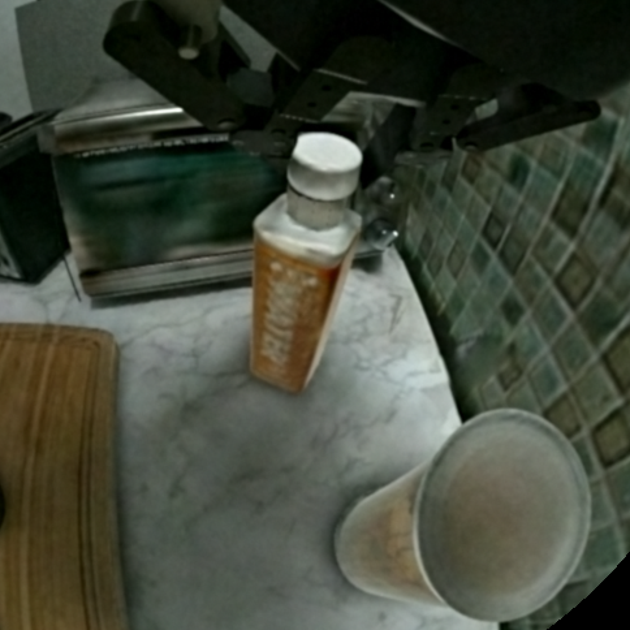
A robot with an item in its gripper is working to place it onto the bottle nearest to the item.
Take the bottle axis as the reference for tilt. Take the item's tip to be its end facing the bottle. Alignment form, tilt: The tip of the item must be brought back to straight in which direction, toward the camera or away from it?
The tip must be brought back 11.0° toward the camera.
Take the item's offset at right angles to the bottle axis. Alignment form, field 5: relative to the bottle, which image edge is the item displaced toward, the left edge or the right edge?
Right edge
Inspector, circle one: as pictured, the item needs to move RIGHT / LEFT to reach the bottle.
Left
